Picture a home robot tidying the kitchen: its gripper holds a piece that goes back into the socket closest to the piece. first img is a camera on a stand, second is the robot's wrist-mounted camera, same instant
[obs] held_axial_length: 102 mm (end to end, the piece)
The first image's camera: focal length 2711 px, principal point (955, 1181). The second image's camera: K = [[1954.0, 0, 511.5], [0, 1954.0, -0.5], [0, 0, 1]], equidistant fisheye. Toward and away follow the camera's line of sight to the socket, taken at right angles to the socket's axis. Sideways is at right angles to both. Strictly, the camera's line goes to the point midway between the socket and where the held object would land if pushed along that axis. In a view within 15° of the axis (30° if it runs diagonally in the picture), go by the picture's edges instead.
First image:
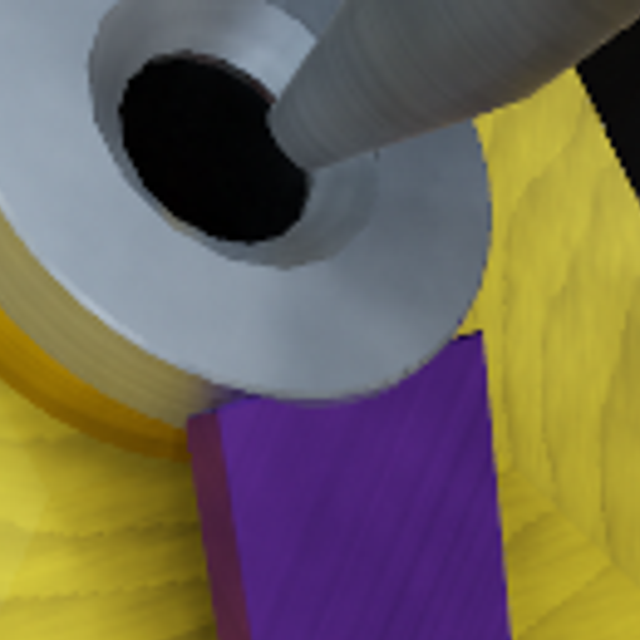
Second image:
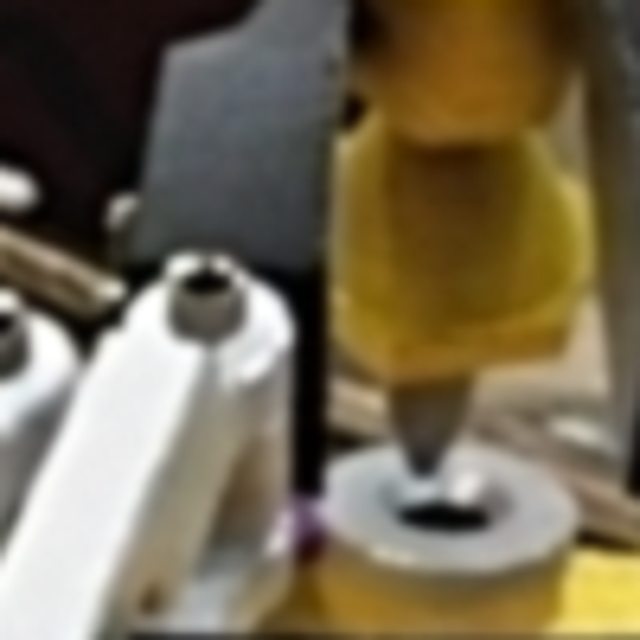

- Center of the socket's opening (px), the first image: (237, 123)
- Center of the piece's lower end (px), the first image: (294, 139)
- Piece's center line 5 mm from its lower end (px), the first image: (364, 85)
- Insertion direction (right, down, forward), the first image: [-0.61, 0.20, 0.77]
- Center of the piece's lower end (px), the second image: (422, 468)
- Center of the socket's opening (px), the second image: (445, 501)
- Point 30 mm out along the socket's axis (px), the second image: (466, 255)
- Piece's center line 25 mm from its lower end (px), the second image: (435, 317)
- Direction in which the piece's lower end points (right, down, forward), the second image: [-0.09, 0.79, 0.61]
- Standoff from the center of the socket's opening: 3.8 mm
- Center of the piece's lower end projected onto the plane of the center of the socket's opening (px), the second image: (420, 498)
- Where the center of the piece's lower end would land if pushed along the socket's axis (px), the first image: (263, 175)

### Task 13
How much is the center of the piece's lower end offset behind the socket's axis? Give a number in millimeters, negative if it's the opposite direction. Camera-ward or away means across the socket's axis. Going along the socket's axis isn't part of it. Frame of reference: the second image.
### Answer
0.1

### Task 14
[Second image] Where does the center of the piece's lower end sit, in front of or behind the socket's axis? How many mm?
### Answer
Behind, 0.1 mm

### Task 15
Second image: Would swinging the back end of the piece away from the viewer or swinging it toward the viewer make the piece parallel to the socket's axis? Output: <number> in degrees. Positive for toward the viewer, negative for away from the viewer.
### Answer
-24

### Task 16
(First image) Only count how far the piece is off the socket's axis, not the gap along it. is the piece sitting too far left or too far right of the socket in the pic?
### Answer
too far right

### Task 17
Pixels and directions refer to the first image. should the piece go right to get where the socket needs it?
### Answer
no

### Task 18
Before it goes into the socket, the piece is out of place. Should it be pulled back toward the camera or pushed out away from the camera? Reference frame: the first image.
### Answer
Pushed out

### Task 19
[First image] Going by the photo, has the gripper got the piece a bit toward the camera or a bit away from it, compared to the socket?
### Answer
A bit toward the camera, 1.4 mm.
